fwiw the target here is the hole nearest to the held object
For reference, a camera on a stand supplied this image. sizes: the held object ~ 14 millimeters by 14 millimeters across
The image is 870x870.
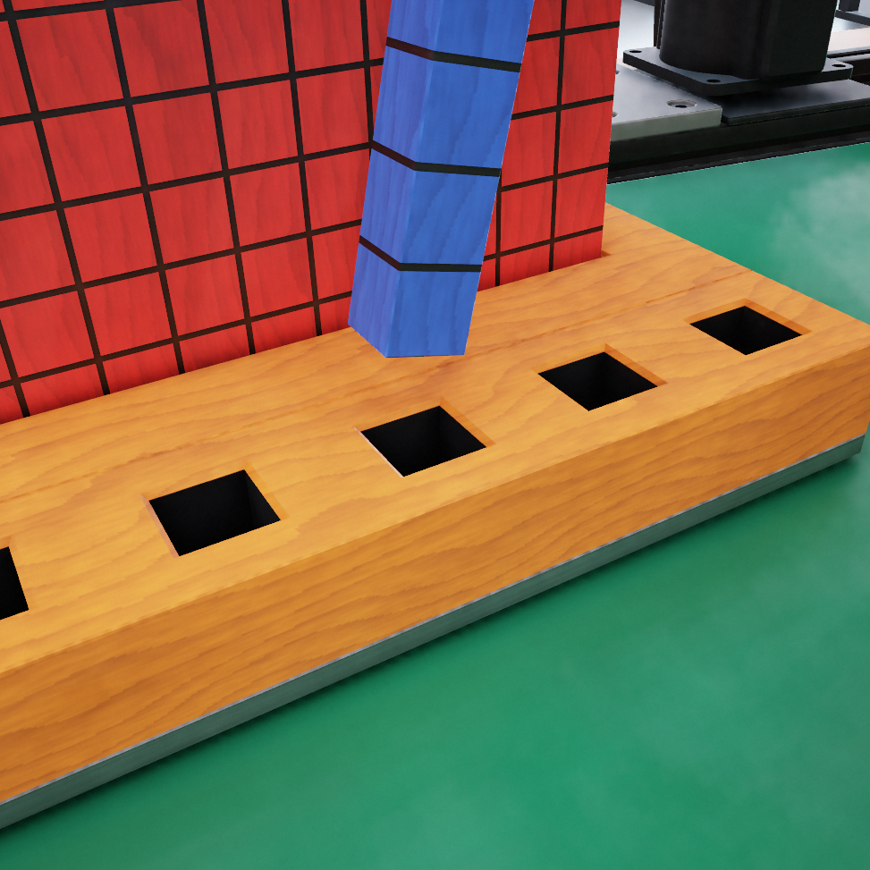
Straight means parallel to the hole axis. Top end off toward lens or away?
away
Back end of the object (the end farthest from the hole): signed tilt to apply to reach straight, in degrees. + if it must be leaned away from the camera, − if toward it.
-7.9°
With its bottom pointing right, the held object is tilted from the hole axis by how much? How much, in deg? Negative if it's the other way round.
-11.3
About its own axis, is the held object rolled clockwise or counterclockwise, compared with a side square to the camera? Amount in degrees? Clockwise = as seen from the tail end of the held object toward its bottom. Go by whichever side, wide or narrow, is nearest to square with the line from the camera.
30.3° counterclockwise
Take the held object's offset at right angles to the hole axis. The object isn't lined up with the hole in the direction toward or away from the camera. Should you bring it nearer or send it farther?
Nearer
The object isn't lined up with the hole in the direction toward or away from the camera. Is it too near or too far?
Too far
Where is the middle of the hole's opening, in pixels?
[422, 434]
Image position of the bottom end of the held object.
[405, 340]
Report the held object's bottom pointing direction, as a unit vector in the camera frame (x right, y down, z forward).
[-0.16, 0.88, 0.44]
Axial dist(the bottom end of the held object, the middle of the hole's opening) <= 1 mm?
No
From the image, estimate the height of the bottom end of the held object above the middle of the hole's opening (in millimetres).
16.1
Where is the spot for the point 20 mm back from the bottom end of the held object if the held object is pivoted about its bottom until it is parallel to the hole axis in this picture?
[399, 217]
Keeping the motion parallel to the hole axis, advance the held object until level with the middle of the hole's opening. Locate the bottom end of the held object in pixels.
[409, 426]
